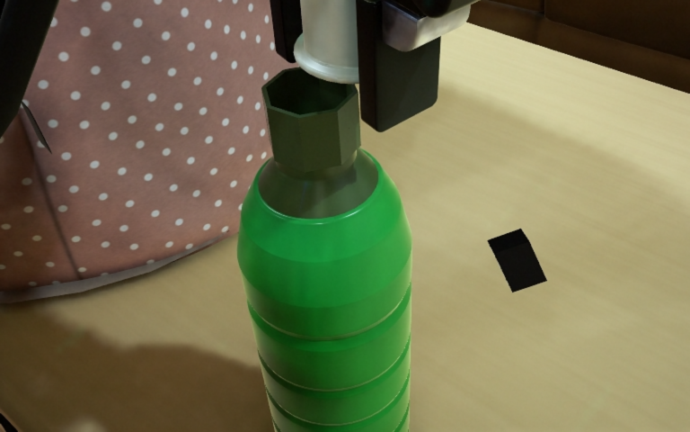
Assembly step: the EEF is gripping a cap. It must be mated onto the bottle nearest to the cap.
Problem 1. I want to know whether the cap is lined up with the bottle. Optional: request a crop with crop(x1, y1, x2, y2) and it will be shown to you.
crop(130, 0, 520, 390)
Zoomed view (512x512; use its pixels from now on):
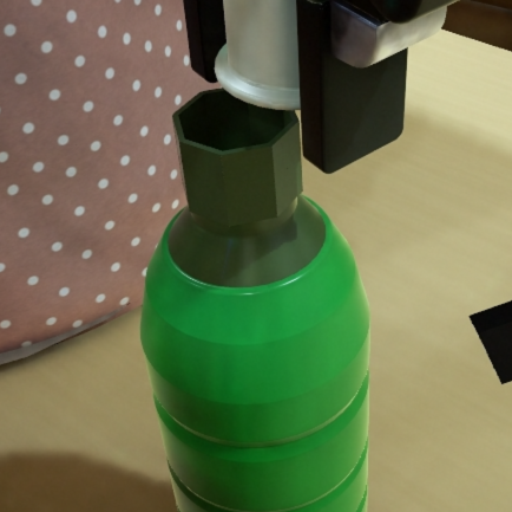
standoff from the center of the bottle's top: 15 mm
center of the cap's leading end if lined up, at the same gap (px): [229, 58]
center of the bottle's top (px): [235, 117]
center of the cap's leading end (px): [300, 66]
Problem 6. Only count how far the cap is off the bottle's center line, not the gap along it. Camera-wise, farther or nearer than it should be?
Nearer
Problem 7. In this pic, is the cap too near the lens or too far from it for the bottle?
Too near
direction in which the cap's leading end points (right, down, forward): [0.04, 0.75, 0.66]
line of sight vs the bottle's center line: 58°
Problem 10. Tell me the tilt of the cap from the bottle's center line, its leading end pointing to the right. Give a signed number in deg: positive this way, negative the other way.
-1
